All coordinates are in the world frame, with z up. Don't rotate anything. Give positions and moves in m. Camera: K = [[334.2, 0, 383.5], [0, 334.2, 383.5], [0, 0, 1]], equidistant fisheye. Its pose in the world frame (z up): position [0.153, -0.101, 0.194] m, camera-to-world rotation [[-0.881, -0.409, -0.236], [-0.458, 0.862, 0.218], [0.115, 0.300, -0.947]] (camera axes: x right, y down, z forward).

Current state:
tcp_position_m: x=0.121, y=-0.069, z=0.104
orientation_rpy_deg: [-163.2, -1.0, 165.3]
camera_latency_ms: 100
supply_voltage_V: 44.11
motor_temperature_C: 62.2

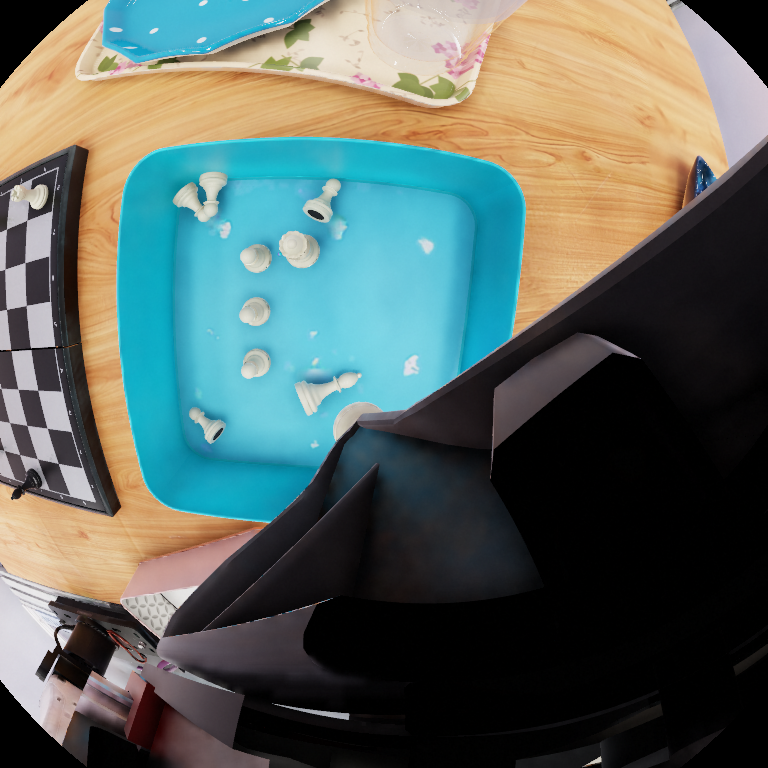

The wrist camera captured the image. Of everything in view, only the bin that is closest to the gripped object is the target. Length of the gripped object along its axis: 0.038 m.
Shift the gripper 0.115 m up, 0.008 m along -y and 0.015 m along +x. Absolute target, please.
x=0.136, y=-0.077, z=0.219
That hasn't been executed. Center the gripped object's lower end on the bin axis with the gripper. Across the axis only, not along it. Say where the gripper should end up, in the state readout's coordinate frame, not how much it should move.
x=0.152, y=-0.079, z=0.104
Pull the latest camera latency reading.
100 ms
